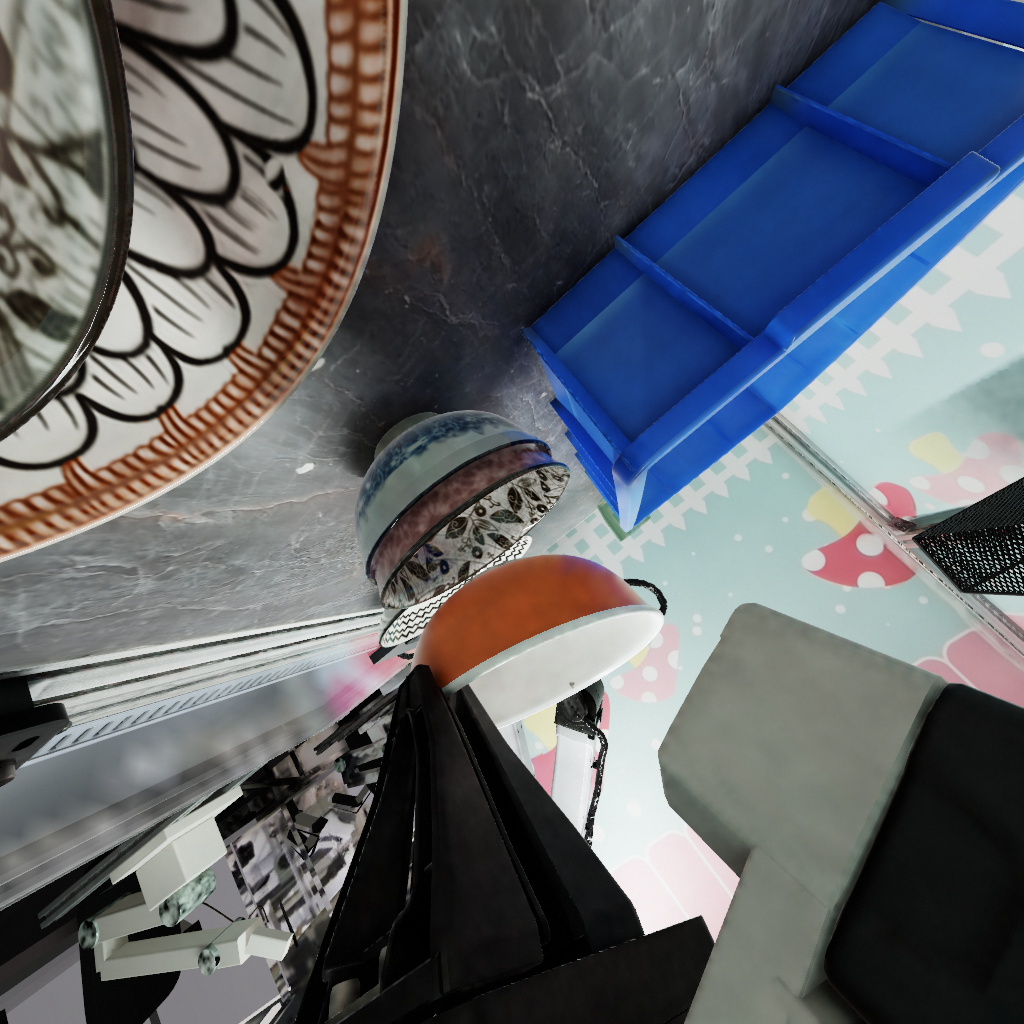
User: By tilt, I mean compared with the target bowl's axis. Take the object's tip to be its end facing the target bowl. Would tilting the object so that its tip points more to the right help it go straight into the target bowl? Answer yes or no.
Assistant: no

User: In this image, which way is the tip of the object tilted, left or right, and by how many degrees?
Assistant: Right, 11 degrees

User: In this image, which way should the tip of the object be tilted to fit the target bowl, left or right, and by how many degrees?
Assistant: Left, 11 degrees

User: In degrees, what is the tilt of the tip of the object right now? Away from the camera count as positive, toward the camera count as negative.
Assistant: +18°

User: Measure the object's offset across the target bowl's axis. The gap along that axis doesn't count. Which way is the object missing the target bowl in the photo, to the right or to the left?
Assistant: It's missing it to the left.

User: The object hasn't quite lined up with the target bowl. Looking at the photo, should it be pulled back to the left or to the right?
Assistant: It should be pulled back to the right.

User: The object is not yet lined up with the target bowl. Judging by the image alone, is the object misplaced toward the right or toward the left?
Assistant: Toward the left
